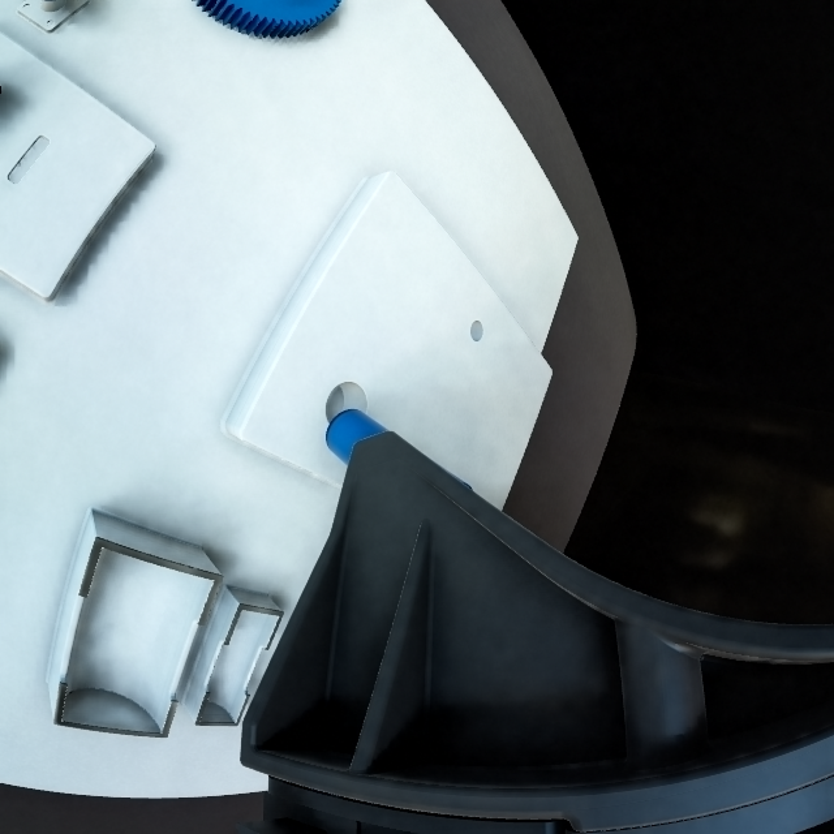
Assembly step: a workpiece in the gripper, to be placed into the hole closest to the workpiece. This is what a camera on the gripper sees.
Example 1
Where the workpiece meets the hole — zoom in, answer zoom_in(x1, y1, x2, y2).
zoom_in(260, 350, 430, 520)
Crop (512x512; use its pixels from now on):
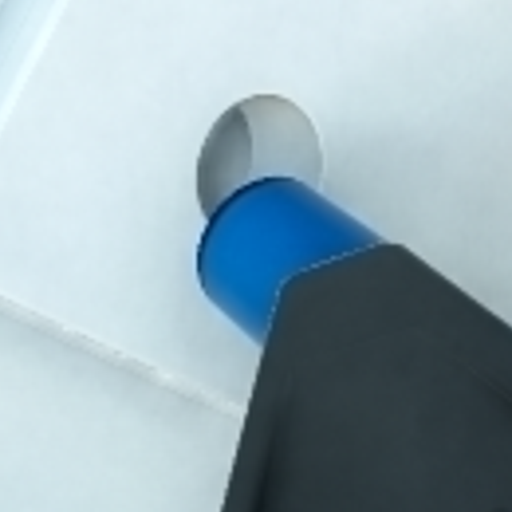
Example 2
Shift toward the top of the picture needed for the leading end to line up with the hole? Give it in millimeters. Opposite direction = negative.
8
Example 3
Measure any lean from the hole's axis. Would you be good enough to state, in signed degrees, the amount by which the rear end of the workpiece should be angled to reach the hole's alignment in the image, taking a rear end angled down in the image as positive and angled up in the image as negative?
-13°
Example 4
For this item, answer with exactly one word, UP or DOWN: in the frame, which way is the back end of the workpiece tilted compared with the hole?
DOWN
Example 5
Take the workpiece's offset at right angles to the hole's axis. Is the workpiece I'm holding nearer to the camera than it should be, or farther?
It's nearer than it should be.
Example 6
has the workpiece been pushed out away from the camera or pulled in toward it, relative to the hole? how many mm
pulled in toward the camera, 3 mm
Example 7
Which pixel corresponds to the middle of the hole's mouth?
(262, 172)
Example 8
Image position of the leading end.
(263, 246)
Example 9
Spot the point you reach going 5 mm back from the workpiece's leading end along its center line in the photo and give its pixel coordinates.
(287, 266)
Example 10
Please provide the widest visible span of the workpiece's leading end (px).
153 px
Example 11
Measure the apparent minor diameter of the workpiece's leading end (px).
121 px
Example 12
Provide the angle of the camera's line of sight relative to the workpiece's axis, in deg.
37°
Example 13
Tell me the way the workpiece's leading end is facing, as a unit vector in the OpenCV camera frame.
[-0.59, -0.35, 0.72]
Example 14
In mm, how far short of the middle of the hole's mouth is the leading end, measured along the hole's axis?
8 mm
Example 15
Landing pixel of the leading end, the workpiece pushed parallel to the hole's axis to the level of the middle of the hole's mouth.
(222, 234)
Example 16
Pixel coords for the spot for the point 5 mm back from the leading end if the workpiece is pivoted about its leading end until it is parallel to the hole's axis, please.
(292, 256)
